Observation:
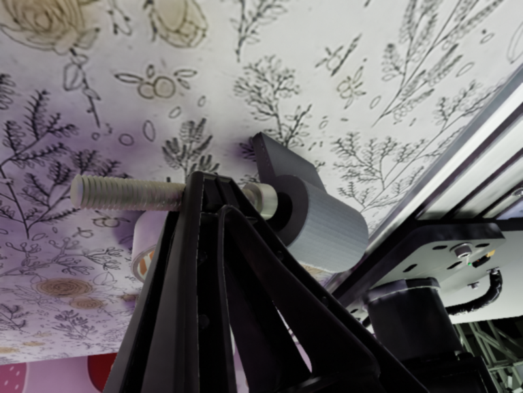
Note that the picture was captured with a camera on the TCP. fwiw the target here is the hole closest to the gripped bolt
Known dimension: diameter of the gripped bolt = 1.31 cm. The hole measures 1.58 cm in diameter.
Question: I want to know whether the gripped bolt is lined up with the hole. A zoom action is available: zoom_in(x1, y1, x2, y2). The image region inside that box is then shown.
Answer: zoom_in(120, 90, 330, 300)
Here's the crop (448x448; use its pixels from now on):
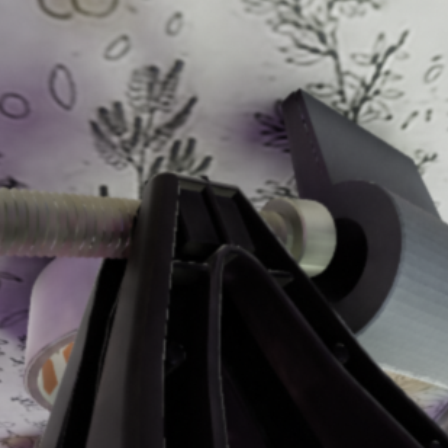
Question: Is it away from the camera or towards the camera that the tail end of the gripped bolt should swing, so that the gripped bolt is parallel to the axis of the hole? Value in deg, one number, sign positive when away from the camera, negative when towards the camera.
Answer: 7
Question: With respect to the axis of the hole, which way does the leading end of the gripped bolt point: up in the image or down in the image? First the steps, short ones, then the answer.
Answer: Leading end at [310, 238]
50 mm back along its center line: [22, 222]
If it were straight, that would be at [33, 116]
The difference has a component of 100.1 px down in the image
At about 8.1 px/mm, that's 100.1 / 8.1 = 12.4 mm
Its tail end leans asin(12.4 / 50) = 14° that way, so its leading end points up in the image
So: up
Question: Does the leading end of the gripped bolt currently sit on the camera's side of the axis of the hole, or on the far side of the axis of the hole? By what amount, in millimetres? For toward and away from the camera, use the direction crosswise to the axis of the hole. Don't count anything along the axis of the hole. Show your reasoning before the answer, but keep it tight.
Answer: Leading end at [310, 238], hole at [332, 260]
Gap along the axis ≈ 4.4 mm
Pushed straight in, it lands at [328, 246]
Its miss has a component of 9.9 px away from the camera
Scale that way ≈ 3.82 px/mm
Offset = 9.9 / 3.82 = 2.6 mm
So: 2.6 mm to the far side
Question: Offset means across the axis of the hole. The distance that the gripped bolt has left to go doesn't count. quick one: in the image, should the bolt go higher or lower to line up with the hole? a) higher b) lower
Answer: b
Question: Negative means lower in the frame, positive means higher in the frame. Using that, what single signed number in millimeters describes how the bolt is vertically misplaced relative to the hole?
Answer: +1.9 mm
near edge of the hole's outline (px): [362, 273]
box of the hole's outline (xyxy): [301, 217, 367, 304]
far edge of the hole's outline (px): [306, 248]
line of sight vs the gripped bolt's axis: 44 degrees
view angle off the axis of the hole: 48 degrees
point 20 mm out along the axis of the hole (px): [245, 223]
